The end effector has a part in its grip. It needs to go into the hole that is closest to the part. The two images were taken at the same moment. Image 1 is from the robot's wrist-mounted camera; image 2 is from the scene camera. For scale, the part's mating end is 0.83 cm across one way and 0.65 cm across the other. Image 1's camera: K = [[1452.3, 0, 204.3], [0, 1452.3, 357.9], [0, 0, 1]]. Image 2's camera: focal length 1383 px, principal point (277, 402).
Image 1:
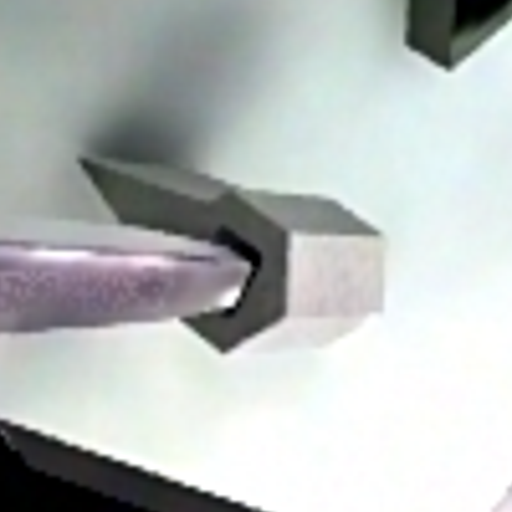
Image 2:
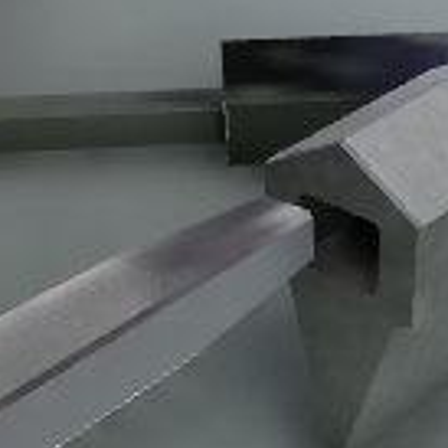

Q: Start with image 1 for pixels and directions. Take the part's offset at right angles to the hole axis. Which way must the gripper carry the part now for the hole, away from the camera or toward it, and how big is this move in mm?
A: Away from the camera, 4 mm.
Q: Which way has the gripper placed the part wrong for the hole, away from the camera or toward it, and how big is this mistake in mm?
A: Toward the camera, 4 mm.
